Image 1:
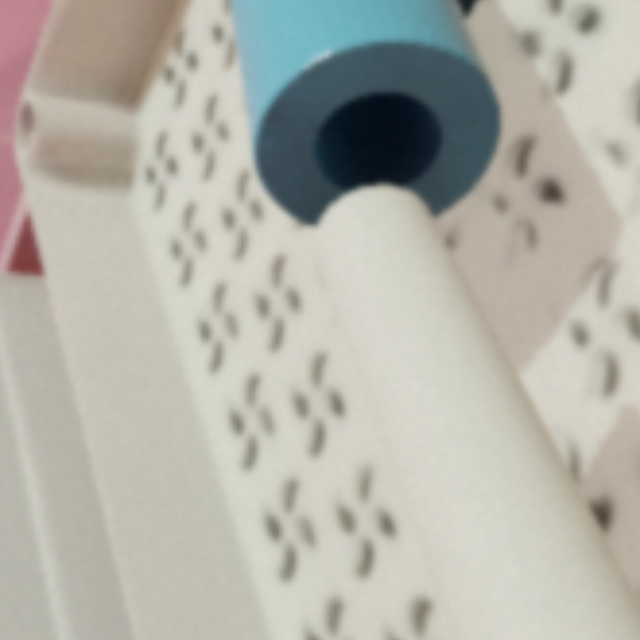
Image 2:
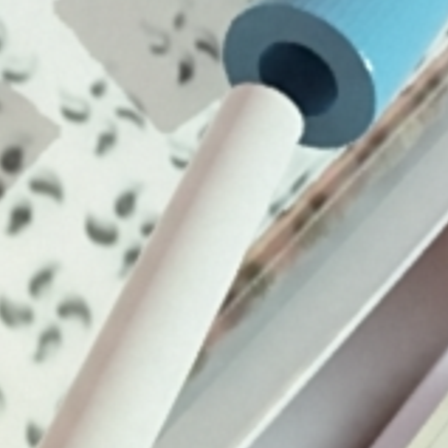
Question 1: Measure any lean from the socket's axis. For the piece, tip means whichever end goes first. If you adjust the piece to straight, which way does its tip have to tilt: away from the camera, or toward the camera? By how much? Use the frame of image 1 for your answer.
Toward the camera, 9 degrees
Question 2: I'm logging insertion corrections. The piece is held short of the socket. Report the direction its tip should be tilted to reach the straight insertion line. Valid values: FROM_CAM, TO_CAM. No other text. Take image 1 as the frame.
TO_CAM
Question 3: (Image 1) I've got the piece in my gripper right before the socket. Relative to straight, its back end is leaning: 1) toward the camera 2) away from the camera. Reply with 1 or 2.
1
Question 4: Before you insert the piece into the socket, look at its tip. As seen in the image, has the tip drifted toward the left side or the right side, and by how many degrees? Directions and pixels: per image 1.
The left side, 6 degrees
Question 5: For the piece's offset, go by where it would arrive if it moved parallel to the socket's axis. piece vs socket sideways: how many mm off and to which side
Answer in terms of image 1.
4 mm, left
